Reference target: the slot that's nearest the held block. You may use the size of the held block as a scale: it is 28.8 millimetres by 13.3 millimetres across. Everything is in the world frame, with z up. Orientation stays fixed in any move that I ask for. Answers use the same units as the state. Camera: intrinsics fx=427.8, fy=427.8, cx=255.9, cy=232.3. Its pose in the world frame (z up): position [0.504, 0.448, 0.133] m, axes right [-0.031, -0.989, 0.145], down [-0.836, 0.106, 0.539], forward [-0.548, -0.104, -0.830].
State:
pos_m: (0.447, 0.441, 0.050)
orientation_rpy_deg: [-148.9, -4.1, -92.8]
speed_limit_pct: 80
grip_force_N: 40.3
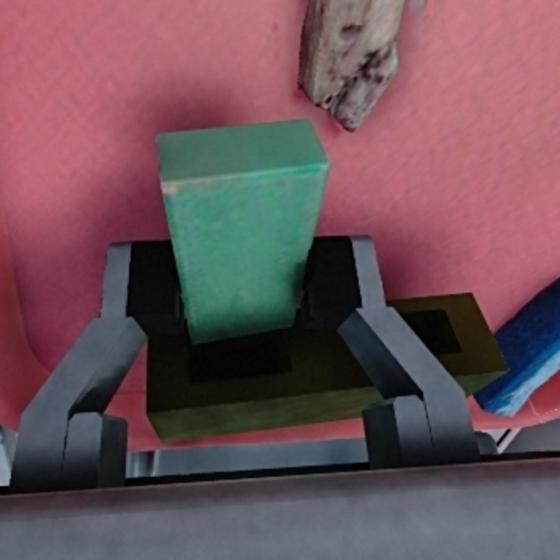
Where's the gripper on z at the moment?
0.050 m
